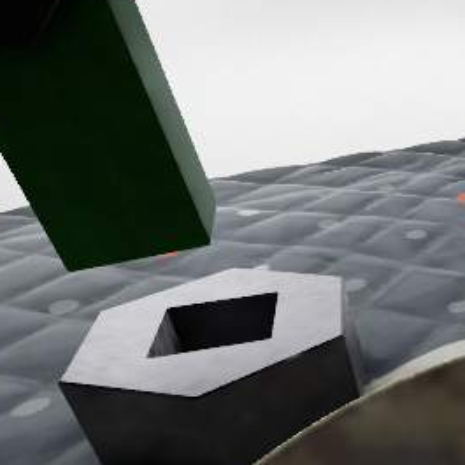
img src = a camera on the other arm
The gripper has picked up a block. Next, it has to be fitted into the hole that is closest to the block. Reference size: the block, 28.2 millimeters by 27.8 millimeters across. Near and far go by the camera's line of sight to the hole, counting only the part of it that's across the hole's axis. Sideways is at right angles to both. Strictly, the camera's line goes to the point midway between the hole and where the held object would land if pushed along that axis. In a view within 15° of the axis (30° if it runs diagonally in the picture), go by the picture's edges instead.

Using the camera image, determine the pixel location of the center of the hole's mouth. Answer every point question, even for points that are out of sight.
[217, 322]
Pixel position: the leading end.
[149, 236]
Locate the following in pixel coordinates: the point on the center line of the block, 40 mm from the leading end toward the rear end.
[62, 52]
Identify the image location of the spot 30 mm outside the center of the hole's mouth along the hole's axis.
[178, 219]
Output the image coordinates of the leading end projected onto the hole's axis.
[176, 212]
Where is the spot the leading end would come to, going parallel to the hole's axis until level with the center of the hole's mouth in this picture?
[196, 351]
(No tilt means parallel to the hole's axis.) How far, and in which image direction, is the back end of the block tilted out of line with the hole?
3.1° to the left
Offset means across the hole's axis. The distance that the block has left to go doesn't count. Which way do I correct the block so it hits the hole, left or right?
right
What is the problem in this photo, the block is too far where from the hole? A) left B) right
A
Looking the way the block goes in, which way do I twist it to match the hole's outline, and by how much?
Clockwise, 3.5°
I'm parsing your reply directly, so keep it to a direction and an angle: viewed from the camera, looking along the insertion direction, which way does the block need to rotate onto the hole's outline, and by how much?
clockwise 3.5°
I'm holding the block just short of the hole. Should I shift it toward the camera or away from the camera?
I should shift it away from the camera.
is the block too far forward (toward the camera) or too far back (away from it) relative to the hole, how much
too far forward, 14 mm
